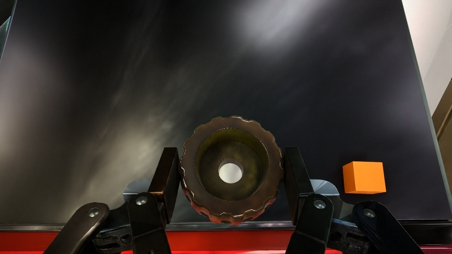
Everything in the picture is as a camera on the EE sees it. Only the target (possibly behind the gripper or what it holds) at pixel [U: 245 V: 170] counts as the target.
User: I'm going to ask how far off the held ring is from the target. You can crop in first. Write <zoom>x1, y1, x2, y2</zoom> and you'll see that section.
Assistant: <zoom>140, 100, 290, 250</zoom>
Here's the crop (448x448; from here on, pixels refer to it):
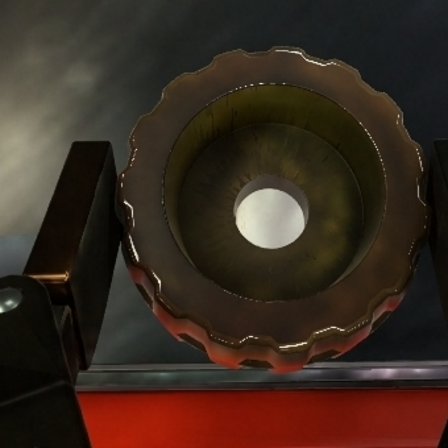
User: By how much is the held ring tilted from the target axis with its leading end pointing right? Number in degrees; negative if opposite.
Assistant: -1.3
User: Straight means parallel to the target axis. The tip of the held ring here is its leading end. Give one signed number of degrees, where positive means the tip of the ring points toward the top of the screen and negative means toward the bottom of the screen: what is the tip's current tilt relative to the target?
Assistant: -5.3
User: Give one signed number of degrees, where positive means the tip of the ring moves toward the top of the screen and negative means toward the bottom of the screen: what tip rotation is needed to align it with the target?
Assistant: 5.3
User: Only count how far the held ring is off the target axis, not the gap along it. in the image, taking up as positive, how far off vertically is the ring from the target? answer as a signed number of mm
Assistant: -4.2 mm
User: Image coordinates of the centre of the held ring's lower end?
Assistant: [269, 223]
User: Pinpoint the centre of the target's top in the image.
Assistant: [314, 209]
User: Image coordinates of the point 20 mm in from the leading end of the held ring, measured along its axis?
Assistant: [272, 202]
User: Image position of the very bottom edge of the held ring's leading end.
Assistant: [270, 373]
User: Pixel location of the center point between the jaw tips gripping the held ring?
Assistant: [278, 164]
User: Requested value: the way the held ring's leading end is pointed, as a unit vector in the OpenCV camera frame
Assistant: [-0.02, 0.38, 0.93]
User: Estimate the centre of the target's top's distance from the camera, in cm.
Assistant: 19.0 cm
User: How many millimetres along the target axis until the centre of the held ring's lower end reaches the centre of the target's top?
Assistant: Unclear when looking along the axis: probably 0 to 15 mm. A look from the side would settle it.
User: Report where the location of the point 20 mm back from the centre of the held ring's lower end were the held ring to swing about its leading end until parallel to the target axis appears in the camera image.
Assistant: [270, 211]
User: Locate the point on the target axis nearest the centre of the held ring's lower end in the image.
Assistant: [317, 204]
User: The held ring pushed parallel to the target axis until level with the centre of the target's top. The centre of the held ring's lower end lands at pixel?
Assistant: [269, 228]
